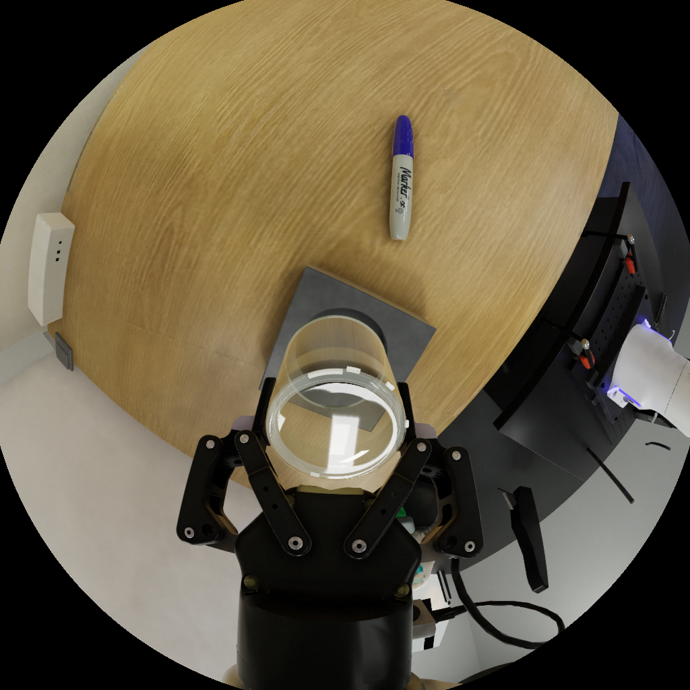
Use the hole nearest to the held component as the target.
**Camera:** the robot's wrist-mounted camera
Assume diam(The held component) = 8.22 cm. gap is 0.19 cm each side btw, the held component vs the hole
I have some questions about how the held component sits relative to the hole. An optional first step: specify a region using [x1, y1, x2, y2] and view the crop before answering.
[200, 240, 420, 460]
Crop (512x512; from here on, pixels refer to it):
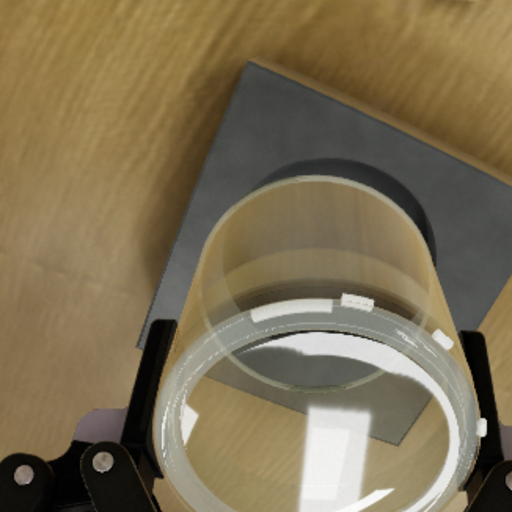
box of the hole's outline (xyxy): [223, 158, 436, 355]
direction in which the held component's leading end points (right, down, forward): [-0.04, -0.34, 0.94]
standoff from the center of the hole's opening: 32 mm
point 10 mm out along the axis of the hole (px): [328, 274]
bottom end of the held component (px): [314, 290]

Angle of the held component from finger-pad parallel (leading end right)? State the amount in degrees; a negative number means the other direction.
-2
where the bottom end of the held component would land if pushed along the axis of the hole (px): [316, 255]
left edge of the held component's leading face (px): [195, 288]
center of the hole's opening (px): [328, 263]

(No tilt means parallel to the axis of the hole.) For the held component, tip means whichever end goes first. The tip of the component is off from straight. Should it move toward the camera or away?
toward

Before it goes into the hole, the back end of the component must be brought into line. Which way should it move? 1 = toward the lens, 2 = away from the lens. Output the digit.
2

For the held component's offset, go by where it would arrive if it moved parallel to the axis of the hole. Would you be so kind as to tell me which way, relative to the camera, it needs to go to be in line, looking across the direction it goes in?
Away from the camera
